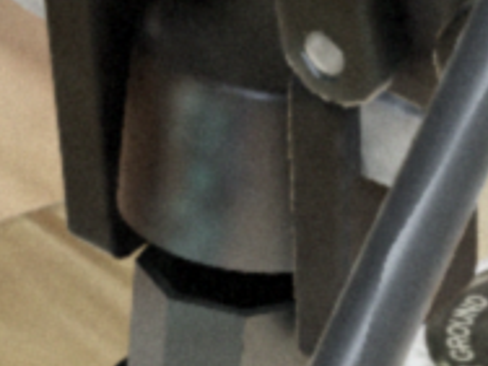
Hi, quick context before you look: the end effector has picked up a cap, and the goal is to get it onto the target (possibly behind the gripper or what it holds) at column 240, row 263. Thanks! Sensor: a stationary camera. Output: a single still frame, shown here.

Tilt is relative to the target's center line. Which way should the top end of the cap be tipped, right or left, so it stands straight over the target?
It should be tipped left.
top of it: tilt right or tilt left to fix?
left
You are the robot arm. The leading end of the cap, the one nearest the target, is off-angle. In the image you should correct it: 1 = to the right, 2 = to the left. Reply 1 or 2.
1
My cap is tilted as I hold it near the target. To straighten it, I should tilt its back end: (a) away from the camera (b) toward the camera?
b
